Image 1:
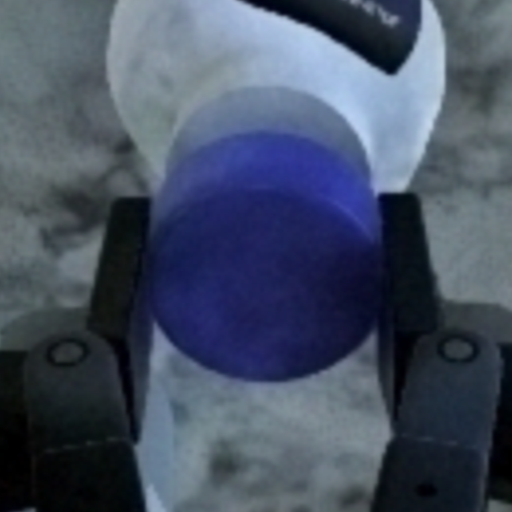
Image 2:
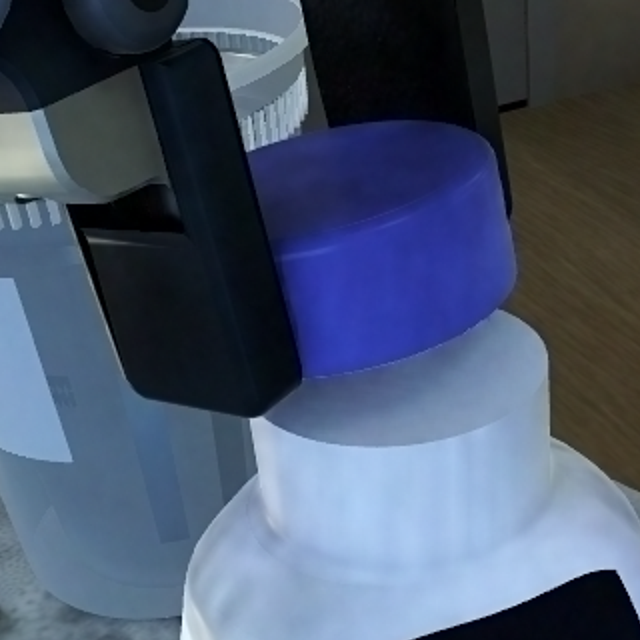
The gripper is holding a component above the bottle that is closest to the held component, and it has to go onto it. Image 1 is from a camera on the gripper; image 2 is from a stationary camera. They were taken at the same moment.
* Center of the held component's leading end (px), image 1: [267, 235]
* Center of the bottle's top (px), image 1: [267, 184]
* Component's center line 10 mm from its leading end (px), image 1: [266, 270]
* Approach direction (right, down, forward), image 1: [0.00, -0.44, 0.90]
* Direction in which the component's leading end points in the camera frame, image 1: [-0.02, -0.52, 0.85]
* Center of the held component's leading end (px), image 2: [343, 299]
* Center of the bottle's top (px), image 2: [391, 362]
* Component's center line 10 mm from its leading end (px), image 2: [326, 219]
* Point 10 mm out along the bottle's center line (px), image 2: [384, 285]
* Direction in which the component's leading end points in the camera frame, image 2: [0.24, 0.85, 0.47]
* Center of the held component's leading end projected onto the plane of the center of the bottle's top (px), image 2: [349, 351]
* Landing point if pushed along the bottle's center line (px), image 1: [269, 216]
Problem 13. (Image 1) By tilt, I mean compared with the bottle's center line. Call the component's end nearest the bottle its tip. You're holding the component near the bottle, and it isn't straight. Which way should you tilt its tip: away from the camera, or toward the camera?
away
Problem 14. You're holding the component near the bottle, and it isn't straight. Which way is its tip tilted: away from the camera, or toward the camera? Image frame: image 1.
toward
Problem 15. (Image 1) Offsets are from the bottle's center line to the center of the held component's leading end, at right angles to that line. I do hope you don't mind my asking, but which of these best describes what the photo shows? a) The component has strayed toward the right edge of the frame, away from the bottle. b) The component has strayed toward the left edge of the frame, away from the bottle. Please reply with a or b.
a
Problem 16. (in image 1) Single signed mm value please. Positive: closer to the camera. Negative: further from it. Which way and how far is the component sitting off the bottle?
-6.1
